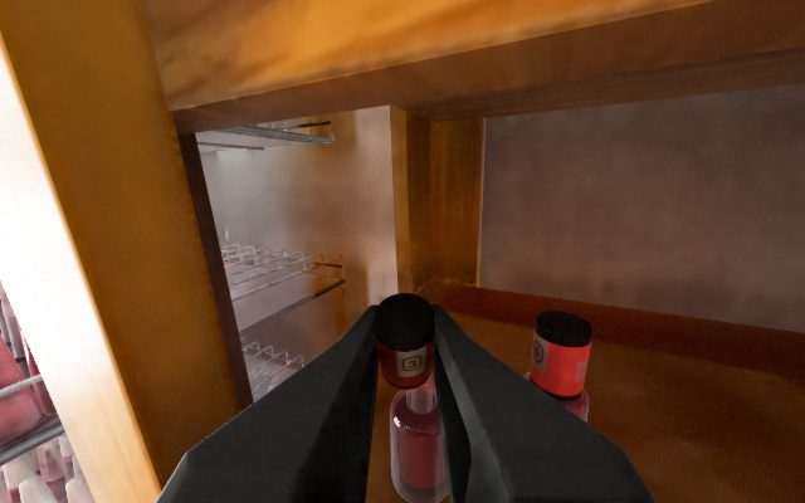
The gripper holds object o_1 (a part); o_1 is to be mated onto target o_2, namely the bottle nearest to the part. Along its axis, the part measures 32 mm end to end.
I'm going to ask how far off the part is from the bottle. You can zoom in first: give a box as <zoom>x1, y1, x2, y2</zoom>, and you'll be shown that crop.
<zoom>330, 260, 480, 410</zoom>
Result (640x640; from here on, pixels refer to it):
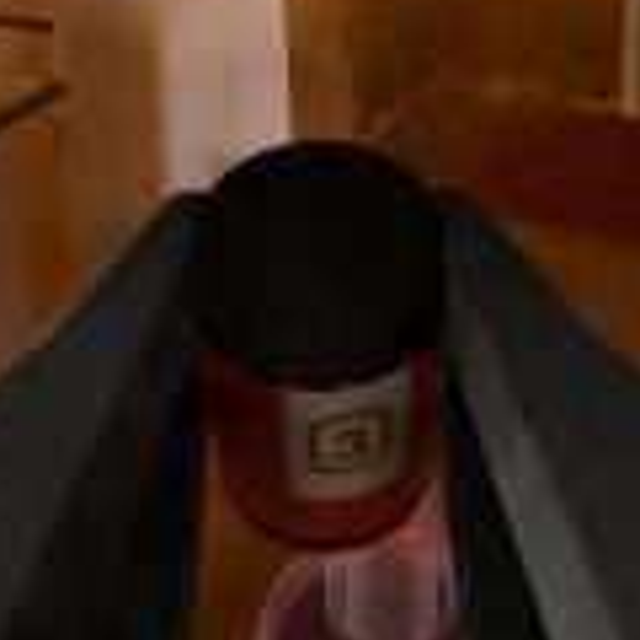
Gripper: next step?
Tilt the part's upper end 23° away from the camera, pivoting on its leading end. Move the part 6 mm right. Then slide it straight on.
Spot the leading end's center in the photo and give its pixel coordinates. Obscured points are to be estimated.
(325, 443)
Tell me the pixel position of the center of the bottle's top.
(388, 510)
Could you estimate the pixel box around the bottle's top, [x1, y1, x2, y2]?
[323, 466, 454, 558]
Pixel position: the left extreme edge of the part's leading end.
(214, 443)
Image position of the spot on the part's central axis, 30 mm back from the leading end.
(319, 247)
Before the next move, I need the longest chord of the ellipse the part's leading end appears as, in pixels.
220 px
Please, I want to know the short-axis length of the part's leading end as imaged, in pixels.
205 px
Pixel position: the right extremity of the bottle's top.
(454, 509)
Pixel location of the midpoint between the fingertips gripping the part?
(321, 242)
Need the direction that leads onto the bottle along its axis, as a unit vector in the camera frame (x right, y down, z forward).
[0.03, 0.96, 0.27]
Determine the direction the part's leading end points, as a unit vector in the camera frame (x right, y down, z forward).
[0.02, 0.78, 0.63]
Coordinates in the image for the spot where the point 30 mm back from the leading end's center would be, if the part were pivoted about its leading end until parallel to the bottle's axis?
(316, 160)
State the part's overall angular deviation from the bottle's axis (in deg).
23°
